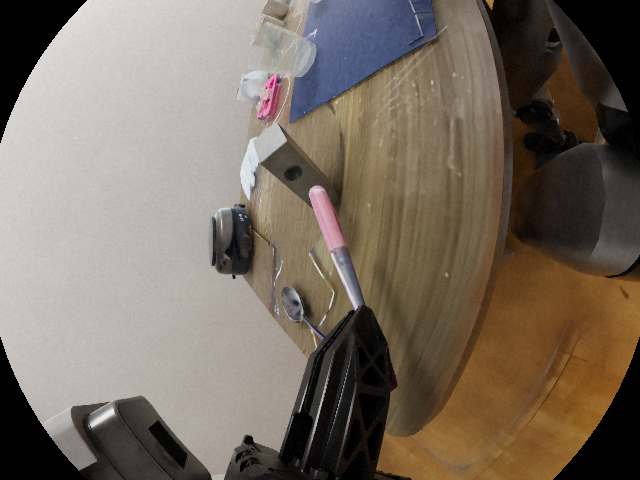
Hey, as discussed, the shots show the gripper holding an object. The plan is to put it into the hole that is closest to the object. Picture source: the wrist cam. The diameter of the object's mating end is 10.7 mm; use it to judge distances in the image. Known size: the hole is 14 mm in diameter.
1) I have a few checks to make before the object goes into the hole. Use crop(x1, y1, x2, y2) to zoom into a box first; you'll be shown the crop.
crop(260, 110, 420, 270)
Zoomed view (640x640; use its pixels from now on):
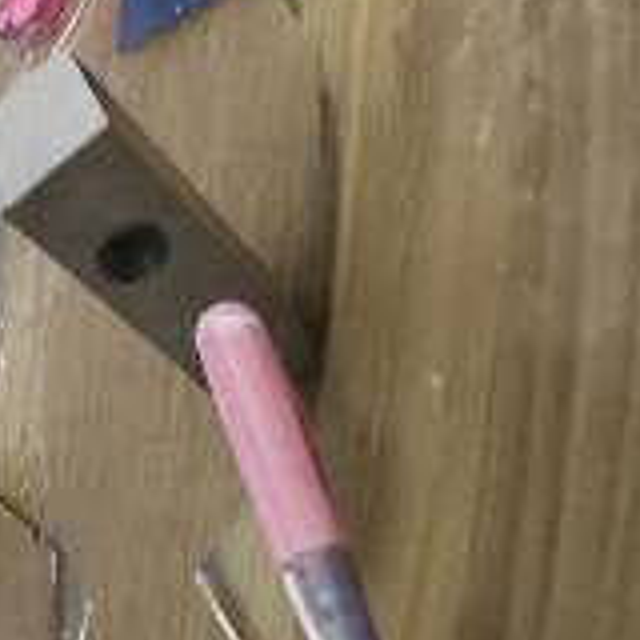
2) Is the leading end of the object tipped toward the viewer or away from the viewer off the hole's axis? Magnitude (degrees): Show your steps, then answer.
If it were straight, the object would be seen about 44° from end-on
It's seen about 52° from end-on
Its back end leans 52 - 44 = 8° away from the viewer, so its leading end points toward the viewer
So: 8° toward
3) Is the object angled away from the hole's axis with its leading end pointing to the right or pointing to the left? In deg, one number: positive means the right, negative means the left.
6
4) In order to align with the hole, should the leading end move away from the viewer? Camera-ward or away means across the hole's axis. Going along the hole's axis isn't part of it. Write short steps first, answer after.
Leading end at (221, 312), hole at (133, 253)
Gap along the axis ≈ 33.3 mm
Pushed straight in, it lands at (158, 200)
Its miss has a component of 35.7 px toward the viewer
Scale that way ≈ 4.32 px/mm
Offset = 35.7 / 4.32 = 8.3 mm
So: Yes
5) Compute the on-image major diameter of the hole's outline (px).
77
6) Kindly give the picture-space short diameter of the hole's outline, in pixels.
59
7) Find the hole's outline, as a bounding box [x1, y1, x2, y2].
[96, 221, 169, 283]
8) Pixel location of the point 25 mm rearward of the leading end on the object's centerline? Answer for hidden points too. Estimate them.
(271, 446)
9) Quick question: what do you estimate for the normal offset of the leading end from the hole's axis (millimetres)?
11.8
